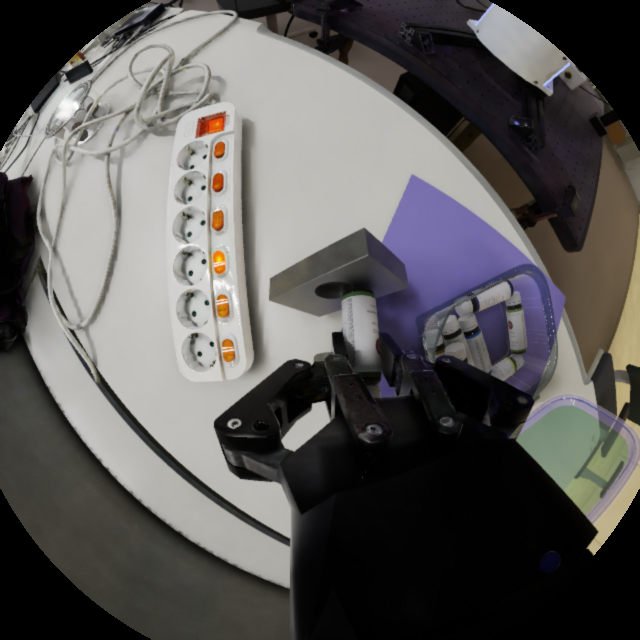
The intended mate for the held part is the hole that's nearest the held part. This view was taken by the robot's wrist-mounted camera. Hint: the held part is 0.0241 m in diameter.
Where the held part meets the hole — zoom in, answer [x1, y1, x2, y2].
[290, 270, 450, 430]
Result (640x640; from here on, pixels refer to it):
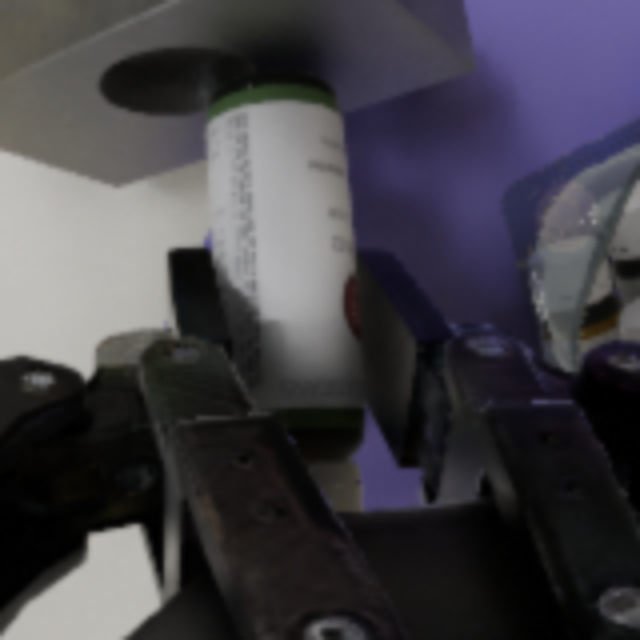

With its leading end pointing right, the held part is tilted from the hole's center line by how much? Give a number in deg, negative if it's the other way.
1.1
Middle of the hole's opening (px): [178, 83]
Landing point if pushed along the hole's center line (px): [270, 83]
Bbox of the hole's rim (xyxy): [98, 47, 258, 115]

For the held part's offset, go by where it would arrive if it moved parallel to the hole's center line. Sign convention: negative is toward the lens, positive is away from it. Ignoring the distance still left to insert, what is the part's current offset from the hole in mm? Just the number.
2.9

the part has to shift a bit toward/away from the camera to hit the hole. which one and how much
toward, 2.9 mm

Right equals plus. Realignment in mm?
-16.4 mm

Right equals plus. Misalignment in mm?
16.4 mm
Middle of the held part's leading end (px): [271, 92]
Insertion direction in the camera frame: [-0.04, -0.95, 0.32]
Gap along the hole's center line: 0.0019 m
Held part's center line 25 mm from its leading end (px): [281, 227]
